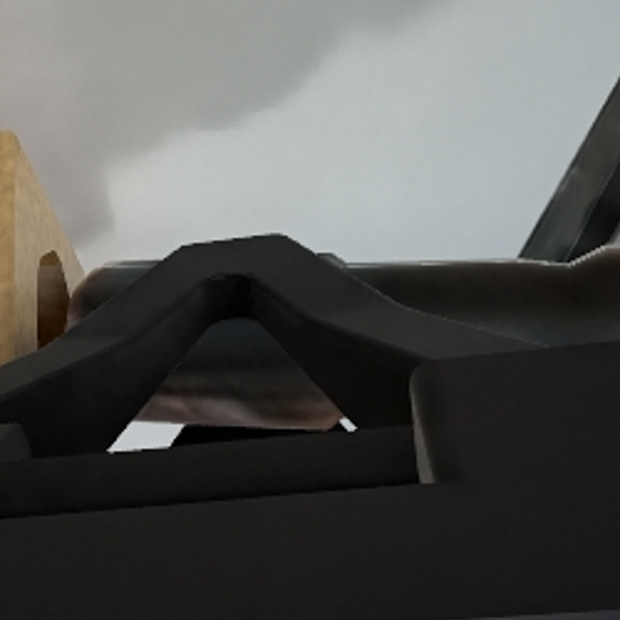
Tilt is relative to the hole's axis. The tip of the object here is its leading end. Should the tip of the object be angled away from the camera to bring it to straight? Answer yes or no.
no
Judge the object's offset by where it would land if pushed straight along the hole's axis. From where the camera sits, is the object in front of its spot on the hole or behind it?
behind
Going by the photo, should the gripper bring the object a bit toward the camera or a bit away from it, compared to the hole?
A bit toward the camera, 4.2 mm.
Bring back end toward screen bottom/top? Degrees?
Toward screen top, 6°
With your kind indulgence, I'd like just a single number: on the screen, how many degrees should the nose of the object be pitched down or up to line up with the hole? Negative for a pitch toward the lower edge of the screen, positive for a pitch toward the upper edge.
-6°
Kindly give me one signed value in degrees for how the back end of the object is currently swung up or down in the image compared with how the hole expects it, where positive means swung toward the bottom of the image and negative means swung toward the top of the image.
+6°
